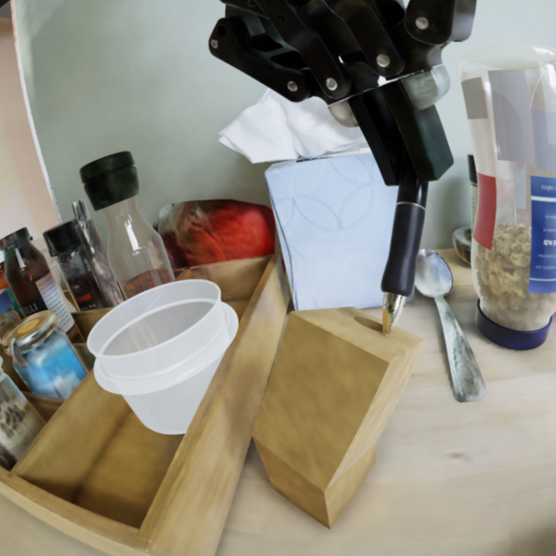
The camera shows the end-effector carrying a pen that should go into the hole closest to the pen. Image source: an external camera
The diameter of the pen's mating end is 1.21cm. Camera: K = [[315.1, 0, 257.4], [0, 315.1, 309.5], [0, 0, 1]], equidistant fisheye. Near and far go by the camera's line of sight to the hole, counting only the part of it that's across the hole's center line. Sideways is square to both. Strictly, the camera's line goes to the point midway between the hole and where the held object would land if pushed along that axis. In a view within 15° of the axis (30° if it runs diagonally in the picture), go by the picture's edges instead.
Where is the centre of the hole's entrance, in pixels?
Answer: (372, 324)
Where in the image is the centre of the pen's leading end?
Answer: (386, 333)
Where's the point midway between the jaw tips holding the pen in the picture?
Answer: (419, 174)
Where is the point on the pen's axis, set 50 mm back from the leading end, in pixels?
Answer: (411, 199)
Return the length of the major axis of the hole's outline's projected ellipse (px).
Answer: 39 px
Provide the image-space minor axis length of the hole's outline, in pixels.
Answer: 9 px
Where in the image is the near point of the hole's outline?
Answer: (370, 328)
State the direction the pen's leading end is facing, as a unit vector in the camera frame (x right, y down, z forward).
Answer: [-0.21, 0.97, 0.09]
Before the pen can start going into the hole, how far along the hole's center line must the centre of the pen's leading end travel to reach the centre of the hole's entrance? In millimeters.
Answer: 1.2 mm
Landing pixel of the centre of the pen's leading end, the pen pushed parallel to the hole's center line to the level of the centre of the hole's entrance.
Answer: (385, 336)
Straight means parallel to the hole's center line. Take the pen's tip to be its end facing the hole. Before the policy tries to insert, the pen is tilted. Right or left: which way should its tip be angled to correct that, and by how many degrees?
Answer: Left, 7 degrees
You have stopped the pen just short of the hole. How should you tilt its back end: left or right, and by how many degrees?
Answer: Right, 7°
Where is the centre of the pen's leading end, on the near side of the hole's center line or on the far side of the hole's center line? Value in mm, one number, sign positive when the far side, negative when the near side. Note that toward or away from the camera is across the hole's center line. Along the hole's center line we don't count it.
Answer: -10.4
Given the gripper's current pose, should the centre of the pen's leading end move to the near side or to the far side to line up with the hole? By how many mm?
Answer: far side, 10.4 mm
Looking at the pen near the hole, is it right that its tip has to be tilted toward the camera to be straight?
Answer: No
